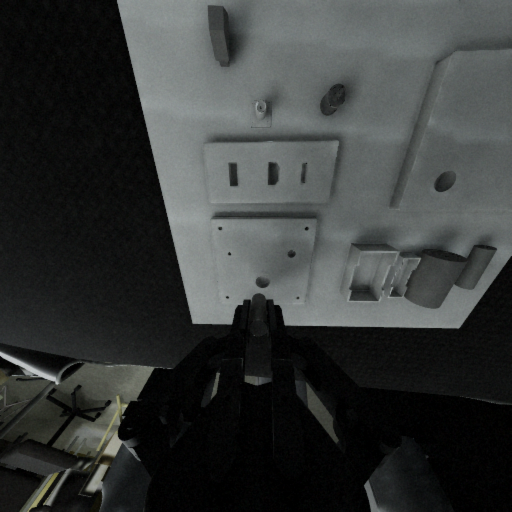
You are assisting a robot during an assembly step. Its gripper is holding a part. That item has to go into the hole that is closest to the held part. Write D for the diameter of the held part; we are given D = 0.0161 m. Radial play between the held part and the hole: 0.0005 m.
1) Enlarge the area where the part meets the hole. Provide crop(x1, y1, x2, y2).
crop(230, 250, 330, 350)
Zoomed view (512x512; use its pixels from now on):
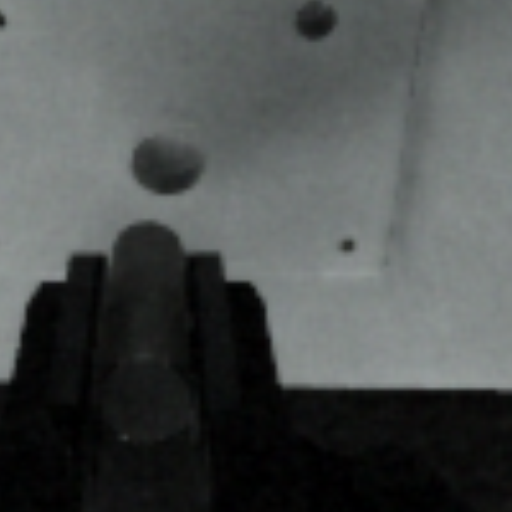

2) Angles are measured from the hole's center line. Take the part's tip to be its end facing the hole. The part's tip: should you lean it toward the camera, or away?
toward

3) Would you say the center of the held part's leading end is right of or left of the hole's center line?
left

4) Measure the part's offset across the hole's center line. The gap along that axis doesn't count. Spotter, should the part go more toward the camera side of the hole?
Yes

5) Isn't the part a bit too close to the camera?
No

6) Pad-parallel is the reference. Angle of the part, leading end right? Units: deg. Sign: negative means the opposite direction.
0

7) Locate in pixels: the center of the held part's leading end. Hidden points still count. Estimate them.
[147, 254]

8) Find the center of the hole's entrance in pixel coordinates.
[167, 164]

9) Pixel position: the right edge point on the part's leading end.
[184, 254]

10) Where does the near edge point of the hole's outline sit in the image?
[167, 133]

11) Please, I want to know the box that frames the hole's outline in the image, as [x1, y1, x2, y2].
[131, 133, 203, 194]

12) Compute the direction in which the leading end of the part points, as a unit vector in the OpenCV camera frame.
[0.03, -0.22, 0.98]

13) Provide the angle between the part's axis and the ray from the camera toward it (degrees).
28 degrees

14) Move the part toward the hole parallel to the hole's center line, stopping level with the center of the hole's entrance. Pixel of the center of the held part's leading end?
[148, 197]
